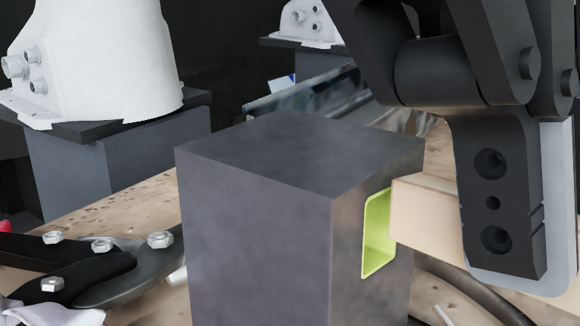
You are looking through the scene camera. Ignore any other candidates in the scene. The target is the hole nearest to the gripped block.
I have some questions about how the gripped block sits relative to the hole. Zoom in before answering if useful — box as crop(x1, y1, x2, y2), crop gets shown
crop(240, 70, 480, 310)
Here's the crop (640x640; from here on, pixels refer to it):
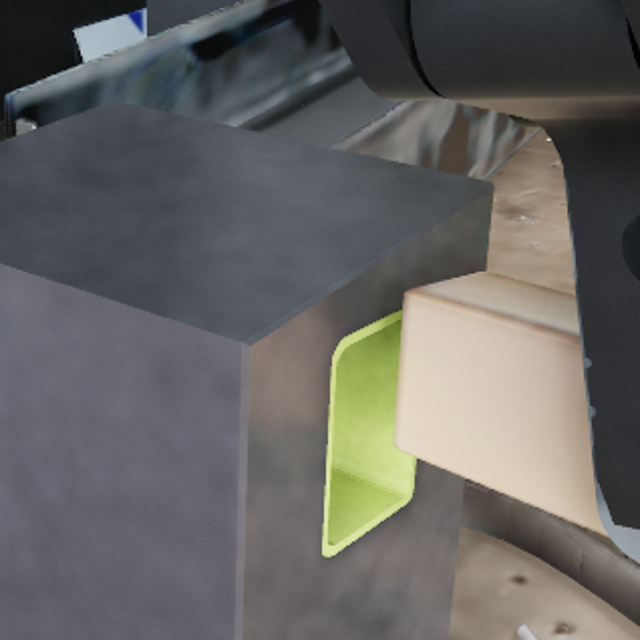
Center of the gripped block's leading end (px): (428, 356)
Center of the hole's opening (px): (376, 428)
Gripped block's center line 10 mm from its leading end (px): (515, 387)
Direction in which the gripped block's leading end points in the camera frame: [-0.72, -0.25, 0.65]
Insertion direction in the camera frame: [-0.79, -0.23, 0.57]
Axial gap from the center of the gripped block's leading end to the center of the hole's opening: 5.4 mm
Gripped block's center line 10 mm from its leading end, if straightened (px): (520, 384)
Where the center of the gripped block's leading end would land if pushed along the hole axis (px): (382, 342)
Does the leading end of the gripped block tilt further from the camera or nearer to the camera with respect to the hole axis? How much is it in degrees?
5° further
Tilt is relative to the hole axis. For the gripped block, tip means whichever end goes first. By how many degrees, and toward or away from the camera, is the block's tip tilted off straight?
5 degrees, away from the camera.
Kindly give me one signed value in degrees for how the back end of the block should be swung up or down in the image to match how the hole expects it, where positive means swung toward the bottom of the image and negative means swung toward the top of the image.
-2°
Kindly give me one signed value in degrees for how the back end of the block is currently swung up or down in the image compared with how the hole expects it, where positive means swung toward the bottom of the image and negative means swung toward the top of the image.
+2°
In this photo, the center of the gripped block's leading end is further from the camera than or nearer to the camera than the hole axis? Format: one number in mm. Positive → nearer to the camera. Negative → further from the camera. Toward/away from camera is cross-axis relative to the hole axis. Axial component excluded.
5.5
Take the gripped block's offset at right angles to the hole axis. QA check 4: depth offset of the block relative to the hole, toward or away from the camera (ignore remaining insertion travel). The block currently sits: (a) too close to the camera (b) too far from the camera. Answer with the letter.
a
